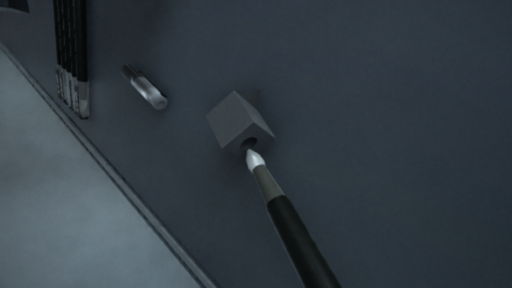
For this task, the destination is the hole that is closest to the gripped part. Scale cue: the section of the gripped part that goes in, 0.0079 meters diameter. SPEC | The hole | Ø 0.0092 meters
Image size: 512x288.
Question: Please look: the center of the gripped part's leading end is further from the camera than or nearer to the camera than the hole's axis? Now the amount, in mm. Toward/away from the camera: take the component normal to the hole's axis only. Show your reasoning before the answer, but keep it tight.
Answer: Leading end at (248, 150), hole at (248, 143)
Gap along the axis ≈ 2.0 mm
Pushed straight in, it lands at (247, 147)
Its miss has a component of 2.6 px further from the camera
Scale that way ≈ 1.08 px/mm
Offset = 2.6 / 1.08 = 2.4 mm
So: 2.4 mm further

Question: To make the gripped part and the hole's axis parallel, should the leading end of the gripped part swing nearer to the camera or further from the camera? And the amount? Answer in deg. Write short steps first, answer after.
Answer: If it were straight, the gripped part would be seen about 59° from end-on
It's seen about 49° from end-on
Its tail end leans 59 - 49 = 10° nearer to the camera, so its leading end points further from the camera
So: 10 degrees nearer
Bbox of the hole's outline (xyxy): [239, 137, 257, 149]
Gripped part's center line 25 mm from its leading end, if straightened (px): (272, 193)
